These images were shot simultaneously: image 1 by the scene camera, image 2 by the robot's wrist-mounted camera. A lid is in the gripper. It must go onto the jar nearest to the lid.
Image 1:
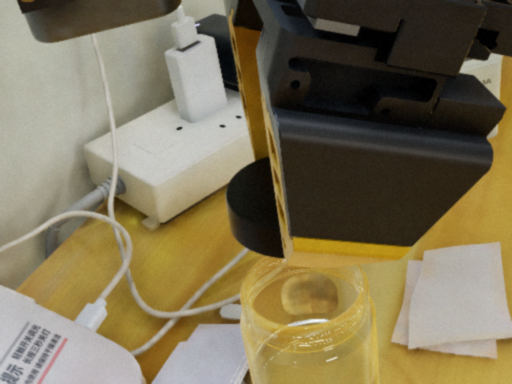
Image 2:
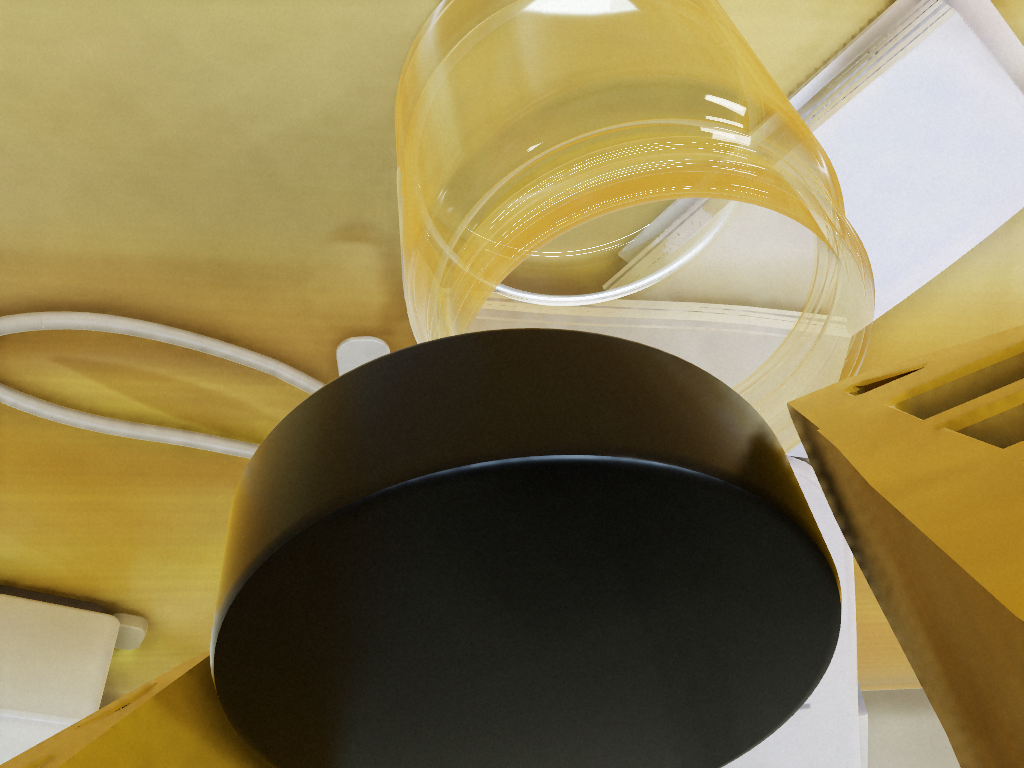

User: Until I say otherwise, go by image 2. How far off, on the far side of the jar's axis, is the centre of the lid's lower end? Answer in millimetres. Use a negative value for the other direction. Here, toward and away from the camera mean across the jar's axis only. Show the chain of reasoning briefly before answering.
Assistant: Image 2: leading end at (517, 544), jar at (657, 372)
Image 1: leading end at (298, 217), jar at (303, 284)
Let g be the gap along the axis, d the offset away from image 2's camera, and s the offset to the right in image 2
s ≈ -16.7 mm
In image 2 it looks 10.5 mm out along the axis: 0.71 g + 0.7 d + 0.09 s = 10.5
In image 1 it looks 1.5 mm across the axis (right is positive): -1.0 d - 0.09 s = 1.5
Solving: g = 16.9 mm, d = 0.0 mm
=> 0.0
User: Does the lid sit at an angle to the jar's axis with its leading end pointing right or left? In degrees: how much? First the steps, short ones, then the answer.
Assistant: Leading end at (517, 544)
10 mm back along its center line: (530, 640)
If it were straight, that would be at (532, 643)
The difference has a component of 0.8 px left
At about 12.29 px/mm, that's 0.8 / 12.29 = 0.1 mm
Its rear end leans asin(0.1 / 10) = 1° that way, so its leading end points right
=> Right, 1 degree
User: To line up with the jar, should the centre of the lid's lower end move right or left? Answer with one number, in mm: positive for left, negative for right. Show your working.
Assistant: Leading end at (517, 544), jar at (657, 372)
Gap along the axis ≈ 16.8 mm
Pushed straight on, it lands at (496, 411)
Its miss has a component of 165.1 px left
Scale that way ≈ 9.9 px/mm
Offset = 165.1 / 9.9 = 16.7 mm
=> -16.7
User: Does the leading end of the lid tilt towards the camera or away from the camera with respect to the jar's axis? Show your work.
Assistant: If it were straight, the lid would be seen about 53° from end-on
It's seen about 50° from end-on
Its rear end leans 53 - 50 = 3° towards the camera, so its leading end points away from the camera
=> Away
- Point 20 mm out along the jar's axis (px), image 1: (297, 240)
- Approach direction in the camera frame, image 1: [0.14, 0.82, 0.56]
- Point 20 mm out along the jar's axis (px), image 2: (711, 529)
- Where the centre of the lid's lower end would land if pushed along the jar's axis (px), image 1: (303, 254)
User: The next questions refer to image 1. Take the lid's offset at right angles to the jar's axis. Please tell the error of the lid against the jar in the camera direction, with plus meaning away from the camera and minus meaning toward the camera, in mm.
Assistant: +16.6 mm
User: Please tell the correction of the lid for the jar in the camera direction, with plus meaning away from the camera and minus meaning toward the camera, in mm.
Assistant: -16.6 mm
